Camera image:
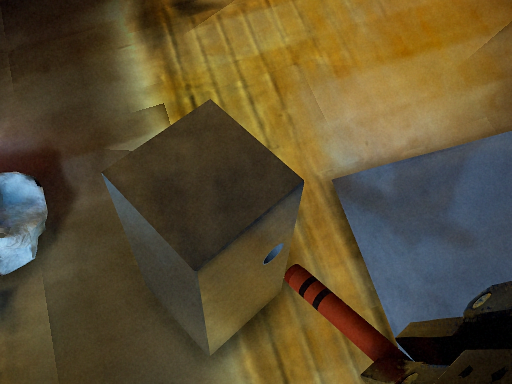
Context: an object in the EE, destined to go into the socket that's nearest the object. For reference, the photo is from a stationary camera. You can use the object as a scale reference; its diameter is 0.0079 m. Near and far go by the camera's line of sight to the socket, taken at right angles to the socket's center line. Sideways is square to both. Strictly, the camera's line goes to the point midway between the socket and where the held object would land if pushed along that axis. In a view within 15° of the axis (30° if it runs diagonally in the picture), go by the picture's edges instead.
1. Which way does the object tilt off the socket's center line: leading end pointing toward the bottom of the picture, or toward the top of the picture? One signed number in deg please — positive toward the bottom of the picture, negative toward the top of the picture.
2.5

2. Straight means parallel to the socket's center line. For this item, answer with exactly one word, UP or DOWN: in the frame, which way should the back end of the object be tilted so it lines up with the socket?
DOWN

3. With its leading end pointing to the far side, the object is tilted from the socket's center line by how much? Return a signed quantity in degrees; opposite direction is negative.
14.5

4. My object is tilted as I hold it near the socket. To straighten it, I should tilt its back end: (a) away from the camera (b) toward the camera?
a

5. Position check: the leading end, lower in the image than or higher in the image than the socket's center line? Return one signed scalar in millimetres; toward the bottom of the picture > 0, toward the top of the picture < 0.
0
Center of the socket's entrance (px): (273, 254)
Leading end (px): (291, 271)
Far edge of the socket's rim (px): (275, 256)
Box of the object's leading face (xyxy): [283, 263, 299, 280]
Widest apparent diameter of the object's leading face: 22 px
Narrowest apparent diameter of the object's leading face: 10 px
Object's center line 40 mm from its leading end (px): (381, 350)
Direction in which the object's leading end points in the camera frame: [-0.64, -0.51, 0.57]
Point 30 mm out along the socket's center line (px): (336, 314)
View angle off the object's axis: 63.6 degrees
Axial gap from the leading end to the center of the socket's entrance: 9 mm
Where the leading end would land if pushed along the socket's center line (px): (272, 254)
